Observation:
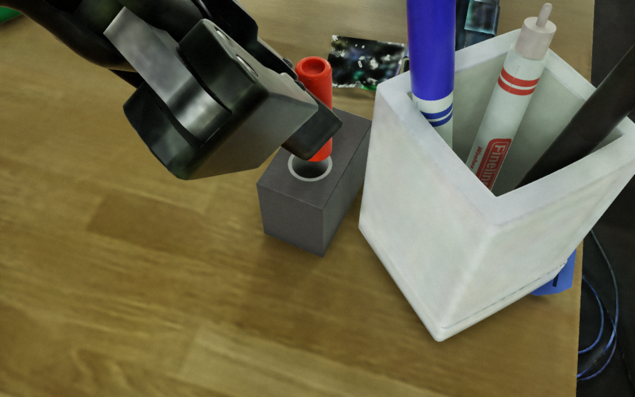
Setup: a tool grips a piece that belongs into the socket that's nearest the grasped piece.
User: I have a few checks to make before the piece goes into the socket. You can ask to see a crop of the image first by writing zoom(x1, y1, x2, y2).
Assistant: zoom(240, 70, 400, 230)
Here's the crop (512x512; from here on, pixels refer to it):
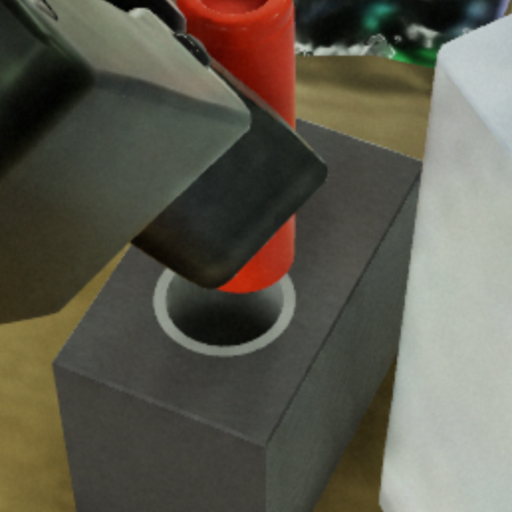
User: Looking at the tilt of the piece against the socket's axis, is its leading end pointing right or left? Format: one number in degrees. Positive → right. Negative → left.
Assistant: 0.4
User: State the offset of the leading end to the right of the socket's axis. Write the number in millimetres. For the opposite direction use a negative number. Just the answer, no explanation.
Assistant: 2
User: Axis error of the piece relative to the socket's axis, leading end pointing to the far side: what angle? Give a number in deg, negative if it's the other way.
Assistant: -3.0
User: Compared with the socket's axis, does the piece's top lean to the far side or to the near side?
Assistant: far side
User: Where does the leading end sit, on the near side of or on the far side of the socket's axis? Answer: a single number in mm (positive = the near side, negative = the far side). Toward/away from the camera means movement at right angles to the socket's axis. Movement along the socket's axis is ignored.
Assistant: -3
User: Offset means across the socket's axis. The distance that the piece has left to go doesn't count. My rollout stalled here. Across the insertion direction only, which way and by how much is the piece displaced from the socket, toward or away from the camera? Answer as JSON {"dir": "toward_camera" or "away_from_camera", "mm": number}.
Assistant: {"dir": "away_from_camera", "mm": 3}
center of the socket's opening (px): [224, 298]
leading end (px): [240, 254]
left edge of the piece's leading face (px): [187, 255]
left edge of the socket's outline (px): [165, 300]
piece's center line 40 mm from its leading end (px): [235, 22]
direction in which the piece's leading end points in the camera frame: [0.01, 0.61, 0.79]
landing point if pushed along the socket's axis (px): [241, 282]
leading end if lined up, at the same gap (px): [223, 270]
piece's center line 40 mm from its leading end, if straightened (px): [238, 34]
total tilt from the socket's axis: 3.0°
